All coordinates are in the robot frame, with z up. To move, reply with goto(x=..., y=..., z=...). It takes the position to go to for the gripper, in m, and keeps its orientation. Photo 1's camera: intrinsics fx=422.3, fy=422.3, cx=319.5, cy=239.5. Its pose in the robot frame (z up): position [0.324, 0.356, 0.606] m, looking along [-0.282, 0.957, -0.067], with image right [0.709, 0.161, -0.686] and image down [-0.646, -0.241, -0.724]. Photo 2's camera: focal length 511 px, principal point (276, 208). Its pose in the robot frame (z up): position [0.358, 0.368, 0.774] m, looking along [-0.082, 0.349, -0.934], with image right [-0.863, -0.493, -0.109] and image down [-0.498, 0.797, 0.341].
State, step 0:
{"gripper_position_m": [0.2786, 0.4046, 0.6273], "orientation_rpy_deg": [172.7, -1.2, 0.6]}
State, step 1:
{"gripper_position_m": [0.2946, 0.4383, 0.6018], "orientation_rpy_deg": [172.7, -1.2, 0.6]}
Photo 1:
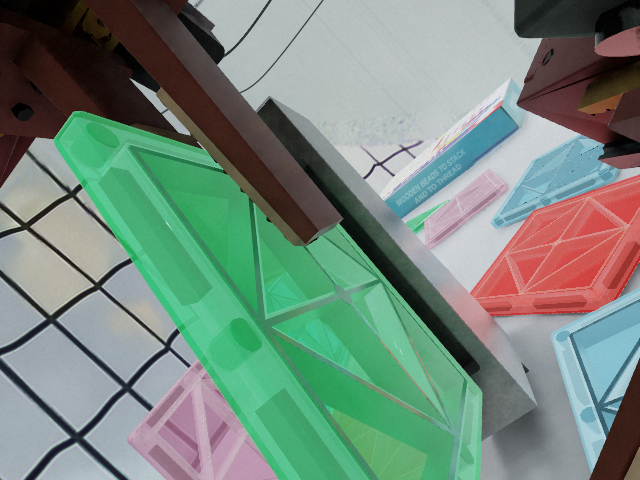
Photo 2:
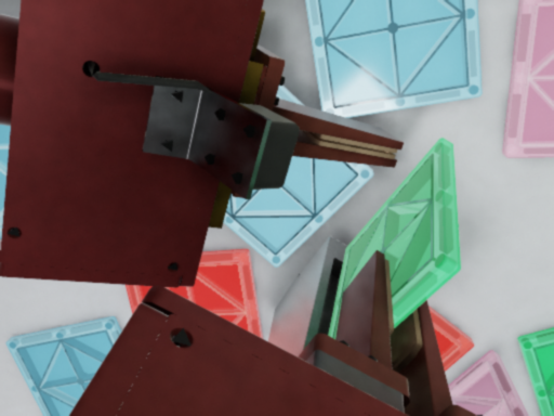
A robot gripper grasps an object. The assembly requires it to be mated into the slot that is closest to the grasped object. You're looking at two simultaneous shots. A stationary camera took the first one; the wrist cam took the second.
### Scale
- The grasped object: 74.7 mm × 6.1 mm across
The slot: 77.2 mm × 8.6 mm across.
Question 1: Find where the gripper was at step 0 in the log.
[0.2786, 0.4046, 0.6273]

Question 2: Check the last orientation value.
[172.7, -1.2, 0.6]

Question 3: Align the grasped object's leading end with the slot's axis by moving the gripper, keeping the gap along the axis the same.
goto(x=0.2967, y=0.4395, z=0.6065)

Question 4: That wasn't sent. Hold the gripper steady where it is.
goto(x=0.2946, y=0.4383, z=0.6018)
